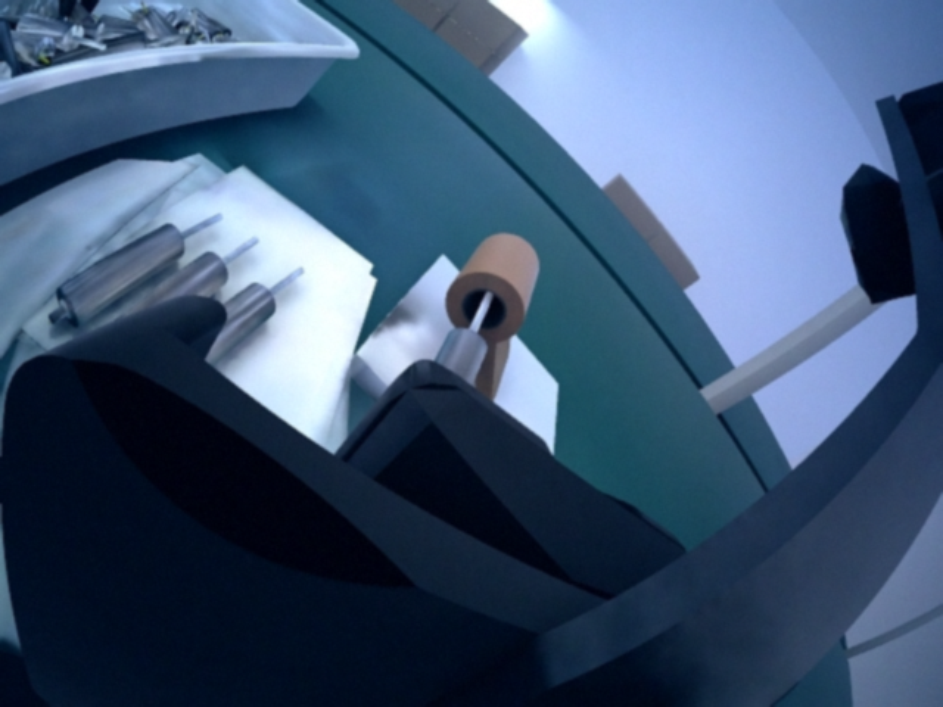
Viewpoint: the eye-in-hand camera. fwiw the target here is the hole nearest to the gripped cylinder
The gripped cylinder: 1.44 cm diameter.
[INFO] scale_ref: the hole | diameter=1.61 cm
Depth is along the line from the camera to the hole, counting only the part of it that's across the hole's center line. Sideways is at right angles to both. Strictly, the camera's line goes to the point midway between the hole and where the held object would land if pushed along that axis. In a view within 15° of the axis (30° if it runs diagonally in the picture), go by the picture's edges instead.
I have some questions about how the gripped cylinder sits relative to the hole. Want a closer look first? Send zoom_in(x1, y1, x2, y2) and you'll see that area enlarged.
zoom_in(380, 200, 580, 400)
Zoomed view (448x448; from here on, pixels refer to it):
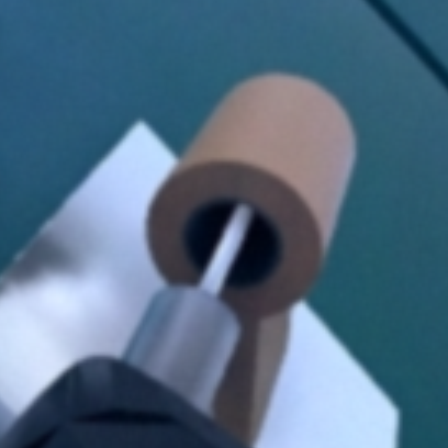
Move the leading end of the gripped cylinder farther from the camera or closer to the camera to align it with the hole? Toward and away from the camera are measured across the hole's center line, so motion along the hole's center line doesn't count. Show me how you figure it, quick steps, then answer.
Leading end at [245, 210], hole at [232, 244]
Gap along the axis ≈ 0.7 mm
Pushed straight in, it lands at [246, 208]
Its miss has a component of 38.5 px closer to the camera
Scale that way ≈ 4.89 px/mm
Offset = 38.5 / 4.89 = 7.9 mm
Final answer: farther
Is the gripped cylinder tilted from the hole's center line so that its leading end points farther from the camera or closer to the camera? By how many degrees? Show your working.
Leading end at [245, 210]
30 mm back along its center line: [187, 333]
If it were straight, that would be at [200, 299]
The difference has a component of 40.0 px farther from the camera
At about 5.38 px/mm, that's 40.0 / 5.38 = 7.4 mm
Its back end leans asin(7.4 / 30) = 14° that way, so its leading end points closer to the camera
Final answer: closer, 14°
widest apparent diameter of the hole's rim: 91 px
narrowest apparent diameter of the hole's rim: 77 px
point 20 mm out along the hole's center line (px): [203, 302]
